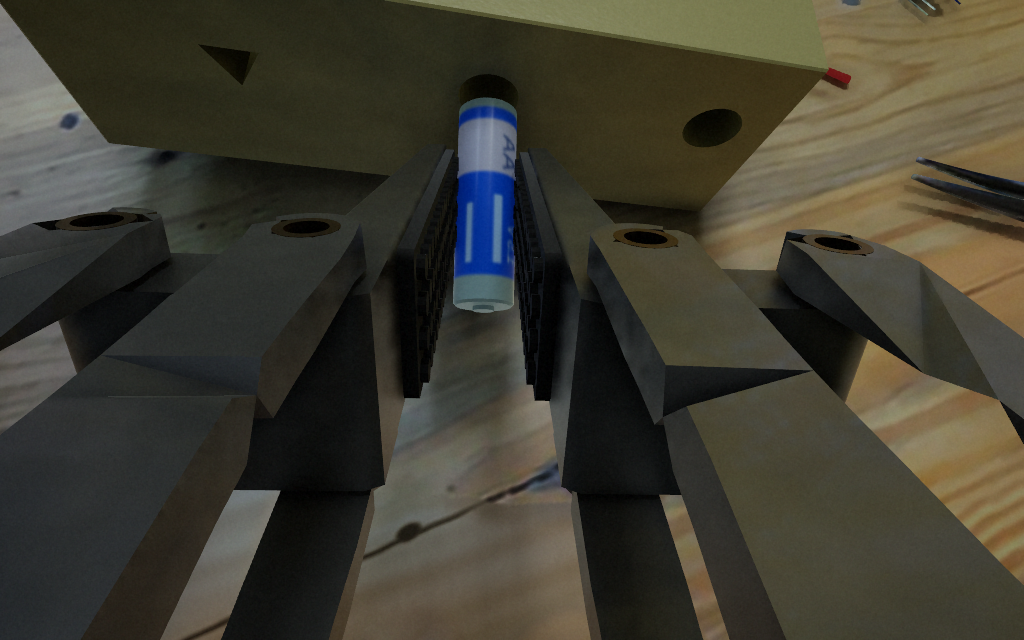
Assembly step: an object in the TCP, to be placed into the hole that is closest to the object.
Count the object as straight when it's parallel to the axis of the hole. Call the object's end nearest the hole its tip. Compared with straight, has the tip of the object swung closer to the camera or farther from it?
closer
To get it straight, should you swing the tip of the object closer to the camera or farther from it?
farther
